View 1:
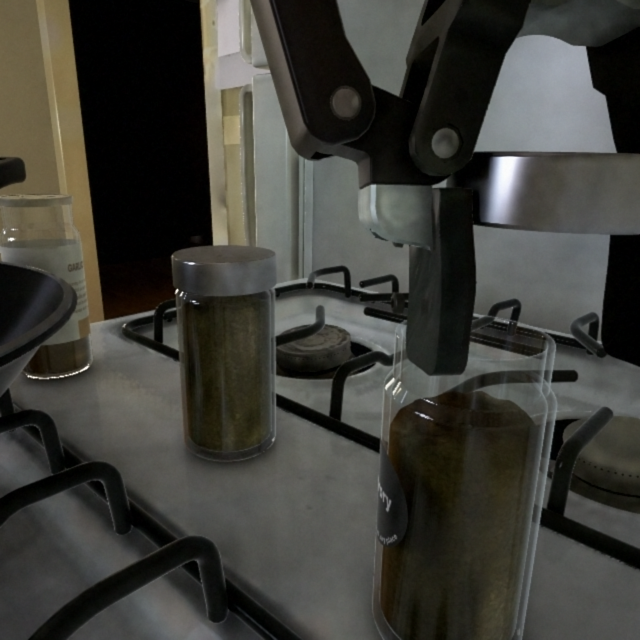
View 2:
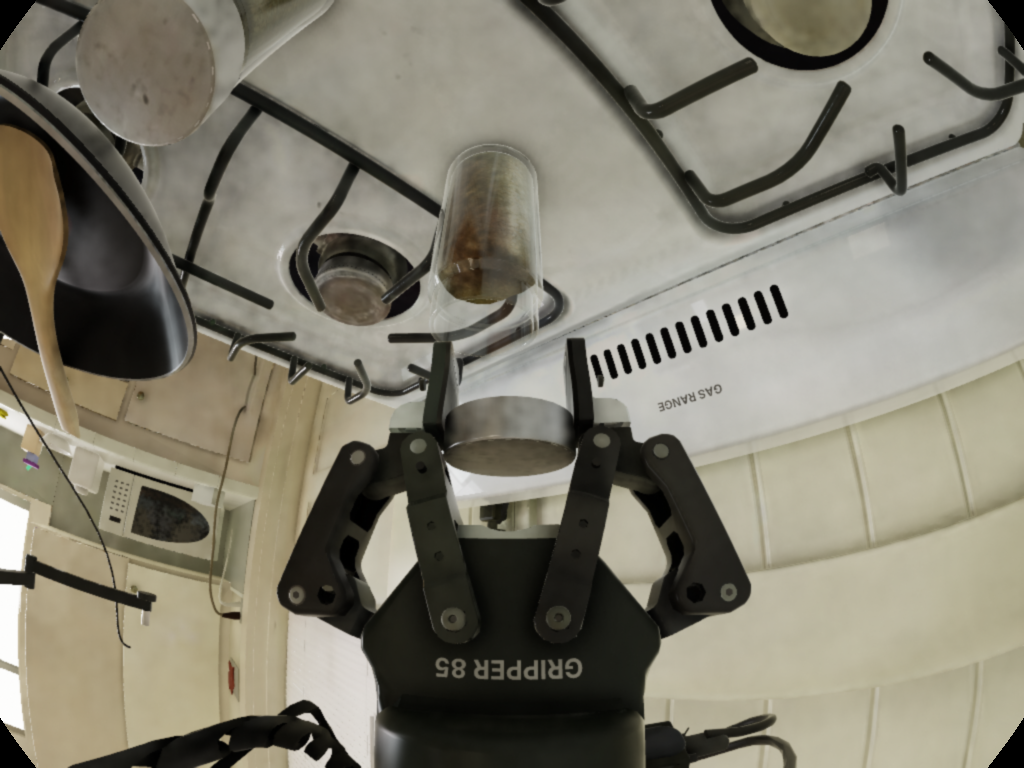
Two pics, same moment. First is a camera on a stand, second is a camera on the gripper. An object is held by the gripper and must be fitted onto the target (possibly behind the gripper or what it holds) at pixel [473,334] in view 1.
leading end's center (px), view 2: (509, 422)
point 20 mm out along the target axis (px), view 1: (481, 255)
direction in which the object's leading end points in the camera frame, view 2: [0.00, -0.89, 0.46]
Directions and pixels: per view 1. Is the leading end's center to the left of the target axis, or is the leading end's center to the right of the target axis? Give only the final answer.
right
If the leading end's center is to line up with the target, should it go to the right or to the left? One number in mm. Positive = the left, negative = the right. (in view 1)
+14
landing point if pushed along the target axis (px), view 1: (532, 351)
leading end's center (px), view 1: (549, 222)
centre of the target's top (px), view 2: (483, 330)
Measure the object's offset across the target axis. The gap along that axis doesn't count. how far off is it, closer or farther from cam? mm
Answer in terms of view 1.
closer, 8 mm
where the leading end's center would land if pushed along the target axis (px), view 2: (510, 349)
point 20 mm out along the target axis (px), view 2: (481, 380)
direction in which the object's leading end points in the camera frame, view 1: [-0.02, 0.96, 0.27]
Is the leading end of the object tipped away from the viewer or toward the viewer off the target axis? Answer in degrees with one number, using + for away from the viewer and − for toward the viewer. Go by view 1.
-1.2
